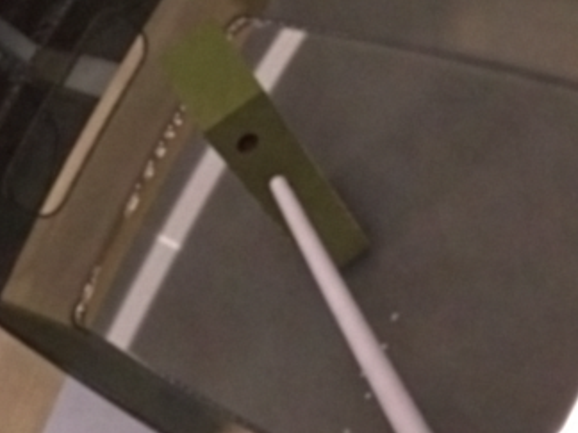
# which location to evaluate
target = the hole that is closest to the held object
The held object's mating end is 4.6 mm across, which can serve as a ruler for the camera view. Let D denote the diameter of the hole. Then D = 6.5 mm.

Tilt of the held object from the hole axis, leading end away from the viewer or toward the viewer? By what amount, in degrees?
away, 9°
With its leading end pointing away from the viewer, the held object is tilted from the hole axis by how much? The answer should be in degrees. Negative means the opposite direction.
9
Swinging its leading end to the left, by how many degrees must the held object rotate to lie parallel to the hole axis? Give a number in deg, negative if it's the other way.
3
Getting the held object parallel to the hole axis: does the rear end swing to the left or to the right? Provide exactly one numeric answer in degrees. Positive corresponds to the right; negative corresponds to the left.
3
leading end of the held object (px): (277, 181)
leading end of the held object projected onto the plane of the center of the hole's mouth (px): (245, 133)
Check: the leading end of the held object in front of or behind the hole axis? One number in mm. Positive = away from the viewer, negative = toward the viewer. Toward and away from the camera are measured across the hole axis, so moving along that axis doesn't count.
-3
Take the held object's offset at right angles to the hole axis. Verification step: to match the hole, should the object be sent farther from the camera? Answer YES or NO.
YES
